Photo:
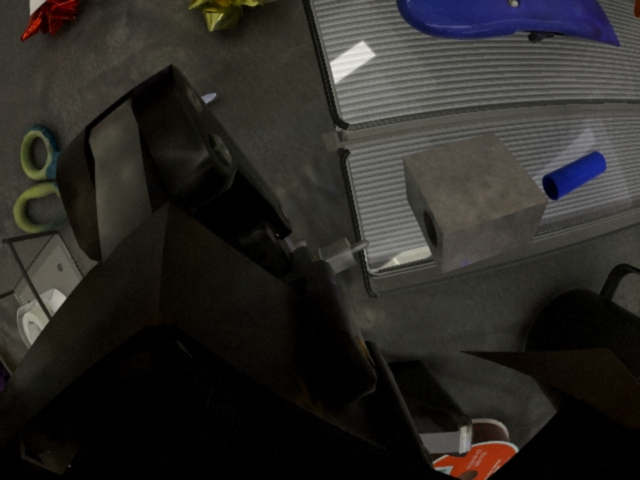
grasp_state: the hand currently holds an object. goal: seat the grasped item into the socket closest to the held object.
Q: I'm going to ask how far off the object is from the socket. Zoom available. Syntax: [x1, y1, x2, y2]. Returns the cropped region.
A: [330, 150, 510, 330]
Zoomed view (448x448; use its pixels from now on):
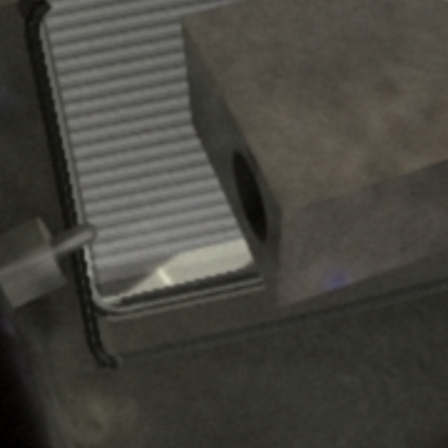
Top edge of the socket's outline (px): [235, 150]
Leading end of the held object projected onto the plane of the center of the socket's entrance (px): [249, 181]
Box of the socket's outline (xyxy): [232, 150, 266, 242]
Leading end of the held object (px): [96, 228]
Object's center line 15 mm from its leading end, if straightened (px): [12, 253]
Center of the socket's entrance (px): [249, 196]
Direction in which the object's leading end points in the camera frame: [0.88, -0.44, -0.18]
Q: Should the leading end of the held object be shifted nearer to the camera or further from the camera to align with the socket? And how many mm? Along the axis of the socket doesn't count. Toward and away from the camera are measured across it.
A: Further, 3 mm
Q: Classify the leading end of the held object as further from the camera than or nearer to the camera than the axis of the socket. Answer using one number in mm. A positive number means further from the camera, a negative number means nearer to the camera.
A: -3
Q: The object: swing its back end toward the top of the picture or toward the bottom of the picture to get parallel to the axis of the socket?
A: Up
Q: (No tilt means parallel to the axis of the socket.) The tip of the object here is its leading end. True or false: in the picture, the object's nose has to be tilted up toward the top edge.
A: False
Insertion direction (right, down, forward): [0.95, -0.29, -0.12]
